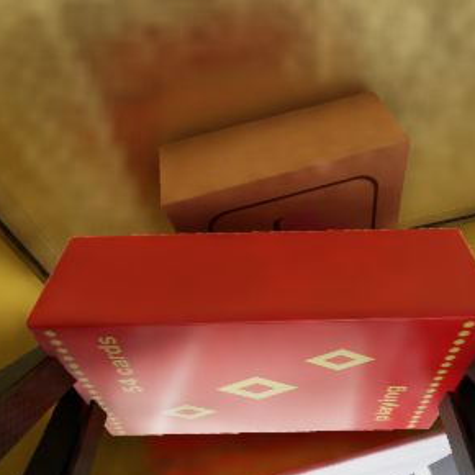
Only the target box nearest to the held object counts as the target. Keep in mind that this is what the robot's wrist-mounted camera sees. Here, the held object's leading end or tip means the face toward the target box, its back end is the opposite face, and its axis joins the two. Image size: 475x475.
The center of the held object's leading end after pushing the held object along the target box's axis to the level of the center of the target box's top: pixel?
(258, 263)
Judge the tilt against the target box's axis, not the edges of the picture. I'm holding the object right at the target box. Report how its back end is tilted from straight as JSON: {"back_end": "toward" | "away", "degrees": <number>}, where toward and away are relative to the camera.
{"back_end": "toward", "degrees": 7.8}
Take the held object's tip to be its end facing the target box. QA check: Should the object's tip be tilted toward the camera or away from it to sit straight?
The tip should be tilted 7.8° toward the camera.
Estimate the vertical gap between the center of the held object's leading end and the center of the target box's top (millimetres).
12 mm
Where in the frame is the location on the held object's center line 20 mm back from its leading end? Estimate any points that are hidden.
(268, 379)
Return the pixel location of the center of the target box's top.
(300, 246)
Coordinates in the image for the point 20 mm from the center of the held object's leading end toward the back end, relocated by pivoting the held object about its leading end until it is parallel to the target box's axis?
(286, 380)
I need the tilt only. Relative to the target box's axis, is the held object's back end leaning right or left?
Left
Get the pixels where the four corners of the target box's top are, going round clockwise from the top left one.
(157, 205), (413, 137), (392, 272), (223, 320)
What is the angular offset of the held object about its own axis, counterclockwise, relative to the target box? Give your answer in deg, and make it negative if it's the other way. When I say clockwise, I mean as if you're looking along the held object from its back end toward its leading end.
-8.5
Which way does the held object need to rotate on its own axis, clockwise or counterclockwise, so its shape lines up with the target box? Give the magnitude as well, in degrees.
Counterclockwise, 8.5°
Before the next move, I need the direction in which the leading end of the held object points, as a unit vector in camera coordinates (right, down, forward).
[-0.01, -0.64, 0.76]
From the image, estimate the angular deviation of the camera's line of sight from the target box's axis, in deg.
55.6°
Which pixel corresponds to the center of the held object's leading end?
(267, 302)
